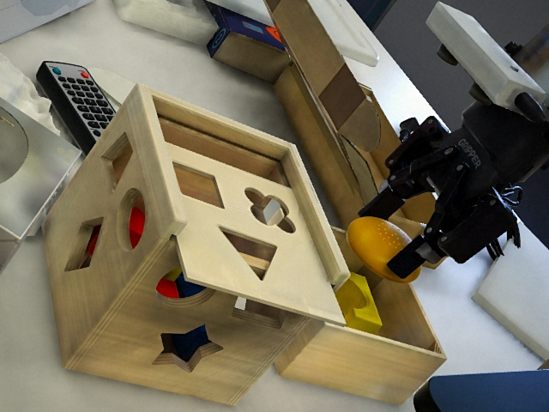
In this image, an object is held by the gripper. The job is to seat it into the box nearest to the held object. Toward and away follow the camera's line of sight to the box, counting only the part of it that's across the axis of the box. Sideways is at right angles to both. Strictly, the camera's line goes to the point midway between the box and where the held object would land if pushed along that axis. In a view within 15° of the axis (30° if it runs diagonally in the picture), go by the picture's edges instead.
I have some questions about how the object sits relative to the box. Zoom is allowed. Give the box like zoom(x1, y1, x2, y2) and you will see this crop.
zoom(210, 112, 510, 412)
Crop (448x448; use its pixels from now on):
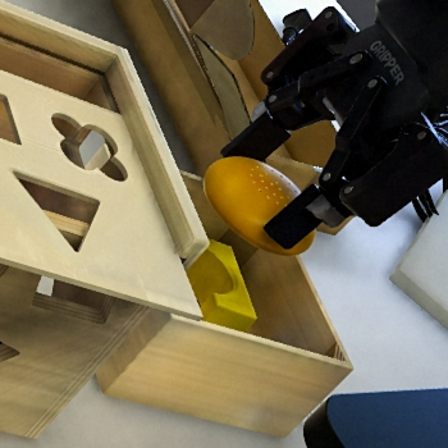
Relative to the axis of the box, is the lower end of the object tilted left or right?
Right
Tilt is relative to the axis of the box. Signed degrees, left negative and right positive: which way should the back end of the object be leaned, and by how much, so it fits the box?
+3°
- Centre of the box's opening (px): (227, 254)
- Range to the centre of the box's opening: 90.5 cm
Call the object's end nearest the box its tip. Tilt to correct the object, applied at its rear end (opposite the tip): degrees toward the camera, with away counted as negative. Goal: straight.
-2°
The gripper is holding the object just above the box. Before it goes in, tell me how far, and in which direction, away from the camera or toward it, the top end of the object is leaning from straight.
2 degrees, toward the camera
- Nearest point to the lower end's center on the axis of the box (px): (248, 232)
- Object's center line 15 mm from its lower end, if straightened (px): (271, 194)
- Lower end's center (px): (254, 212)
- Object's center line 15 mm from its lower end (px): (269, 193)
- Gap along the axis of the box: 18.6 mm
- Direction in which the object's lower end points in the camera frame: [-0.50, 0.72, 0.48]
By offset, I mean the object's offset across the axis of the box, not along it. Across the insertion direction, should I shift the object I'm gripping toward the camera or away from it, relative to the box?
I should shift it toward the camera.
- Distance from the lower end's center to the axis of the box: 24.8 mm
